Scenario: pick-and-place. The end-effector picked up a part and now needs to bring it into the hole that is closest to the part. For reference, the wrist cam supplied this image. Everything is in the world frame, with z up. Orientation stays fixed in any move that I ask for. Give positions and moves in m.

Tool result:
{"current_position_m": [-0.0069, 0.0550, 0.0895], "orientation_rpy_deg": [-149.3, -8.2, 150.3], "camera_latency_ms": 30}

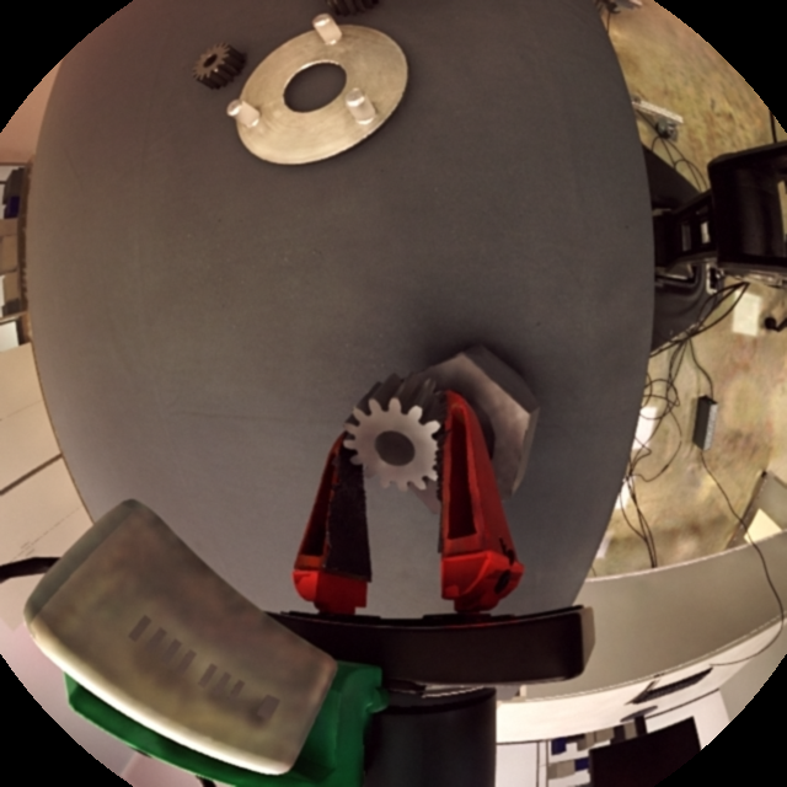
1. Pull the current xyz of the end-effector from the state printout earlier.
[-0.0069, 0.0550, 0.0895]
